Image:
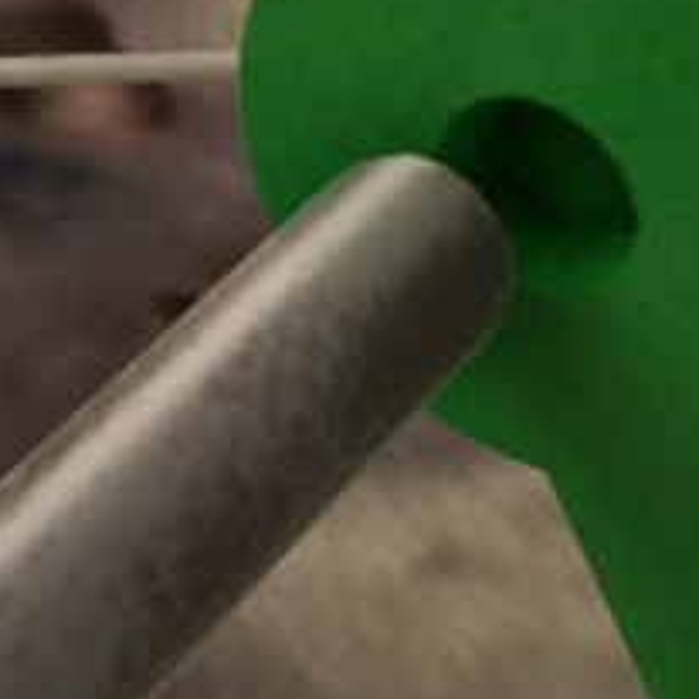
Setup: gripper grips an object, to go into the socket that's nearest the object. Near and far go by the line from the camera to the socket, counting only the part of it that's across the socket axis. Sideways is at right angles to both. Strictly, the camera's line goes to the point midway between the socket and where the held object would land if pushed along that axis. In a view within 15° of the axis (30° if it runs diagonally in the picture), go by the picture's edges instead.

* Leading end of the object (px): [429, 240]
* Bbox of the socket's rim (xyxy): [434, 95, 637, 296]
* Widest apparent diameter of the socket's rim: 234 px
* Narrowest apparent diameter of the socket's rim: 169 px
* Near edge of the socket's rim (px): [596, 136]
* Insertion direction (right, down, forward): [0.48, -0.51, 0.72]
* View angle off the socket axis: 43°
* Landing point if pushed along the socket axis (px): [457, 211]
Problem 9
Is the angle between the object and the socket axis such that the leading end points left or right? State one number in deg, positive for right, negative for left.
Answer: 0
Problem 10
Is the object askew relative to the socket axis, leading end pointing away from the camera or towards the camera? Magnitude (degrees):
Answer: 1° towards
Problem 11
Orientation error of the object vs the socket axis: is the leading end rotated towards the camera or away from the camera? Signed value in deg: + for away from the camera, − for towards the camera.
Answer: -1
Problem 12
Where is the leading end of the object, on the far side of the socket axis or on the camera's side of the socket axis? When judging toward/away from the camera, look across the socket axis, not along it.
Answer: Far side
